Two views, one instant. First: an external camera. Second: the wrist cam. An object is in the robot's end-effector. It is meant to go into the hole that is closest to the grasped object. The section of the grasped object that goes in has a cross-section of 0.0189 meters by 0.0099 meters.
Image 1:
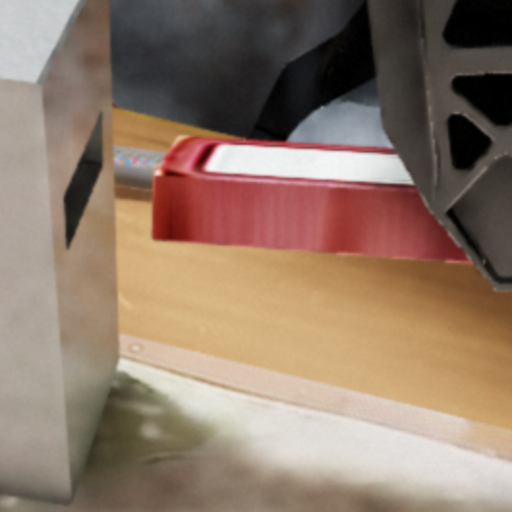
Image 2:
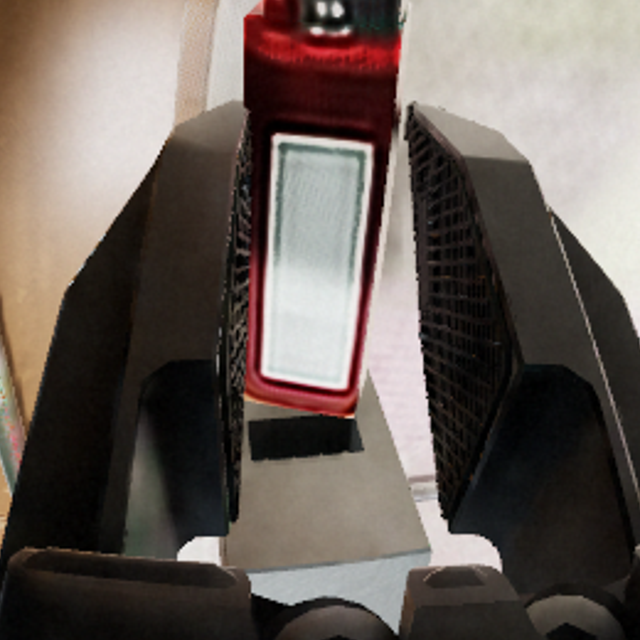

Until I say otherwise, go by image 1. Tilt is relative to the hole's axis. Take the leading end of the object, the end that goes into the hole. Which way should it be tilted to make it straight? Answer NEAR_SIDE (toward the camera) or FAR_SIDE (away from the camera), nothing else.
NEAR_SIDE
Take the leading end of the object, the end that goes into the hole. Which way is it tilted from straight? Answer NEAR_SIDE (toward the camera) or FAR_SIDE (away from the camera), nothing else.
FAR_SIDE
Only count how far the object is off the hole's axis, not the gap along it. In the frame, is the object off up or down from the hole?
up
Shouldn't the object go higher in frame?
No
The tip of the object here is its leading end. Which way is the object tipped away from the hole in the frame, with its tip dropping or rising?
dropping
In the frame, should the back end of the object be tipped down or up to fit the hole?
down
